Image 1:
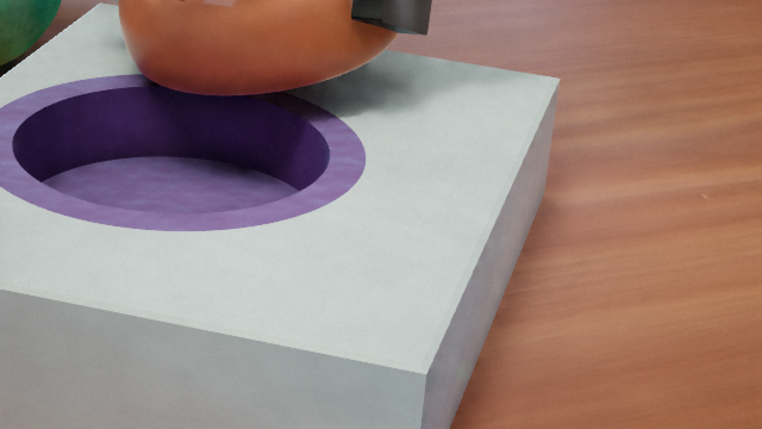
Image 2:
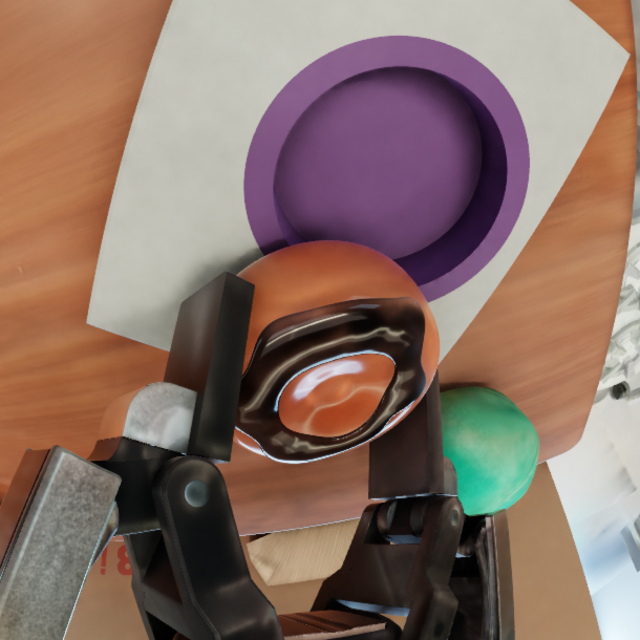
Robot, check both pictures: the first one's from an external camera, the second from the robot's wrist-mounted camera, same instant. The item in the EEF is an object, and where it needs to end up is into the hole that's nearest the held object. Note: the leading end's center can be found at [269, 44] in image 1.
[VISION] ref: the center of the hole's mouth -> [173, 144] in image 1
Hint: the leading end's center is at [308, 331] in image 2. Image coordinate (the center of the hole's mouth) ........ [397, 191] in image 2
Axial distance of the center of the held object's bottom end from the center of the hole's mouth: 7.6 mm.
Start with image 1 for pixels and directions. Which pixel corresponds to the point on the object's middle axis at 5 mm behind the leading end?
[265, 22]
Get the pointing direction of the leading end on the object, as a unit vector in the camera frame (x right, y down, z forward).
[0.12, 0.88, 0.46]
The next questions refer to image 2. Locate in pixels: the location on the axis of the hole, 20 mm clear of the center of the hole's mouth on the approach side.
[421, 228]
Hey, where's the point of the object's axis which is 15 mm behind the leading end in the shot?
[324, 369]
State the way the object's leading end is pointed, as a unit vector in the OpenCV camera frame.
[-0.23, -0.46, 0.86]
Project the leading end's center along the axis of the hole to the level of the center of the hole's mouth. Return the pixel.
[306, 314]
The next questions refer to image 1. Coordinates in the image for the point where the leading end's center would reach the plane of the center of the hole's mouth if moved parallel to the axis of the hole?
[267, 76]
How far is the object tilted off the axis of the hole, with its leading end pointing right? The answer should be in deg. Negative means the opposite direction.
+12
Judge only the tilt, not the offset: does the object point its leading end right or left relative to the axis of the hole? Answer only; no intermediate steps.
right
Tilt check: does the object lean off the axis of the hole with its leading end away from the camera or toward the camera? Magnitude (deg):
1° away
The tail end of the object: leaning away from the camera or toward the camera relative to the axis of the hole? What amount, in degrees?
1° toward
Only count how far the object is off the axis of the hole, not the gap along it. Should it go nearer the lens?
Yes
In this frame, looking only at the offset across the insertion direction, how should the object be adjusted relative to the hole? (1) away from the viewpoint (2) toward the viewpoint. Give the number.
2
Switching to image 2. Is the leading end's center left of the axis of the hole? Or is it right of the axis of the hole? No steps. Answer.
left
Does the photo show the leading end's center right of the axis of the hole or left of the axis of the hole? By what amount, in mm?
32.8 mm left
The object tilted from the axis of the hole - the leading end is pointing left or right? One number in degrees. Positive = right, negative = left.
-11
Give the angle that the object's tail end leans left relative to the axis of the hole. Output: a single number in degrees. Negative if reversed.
-11
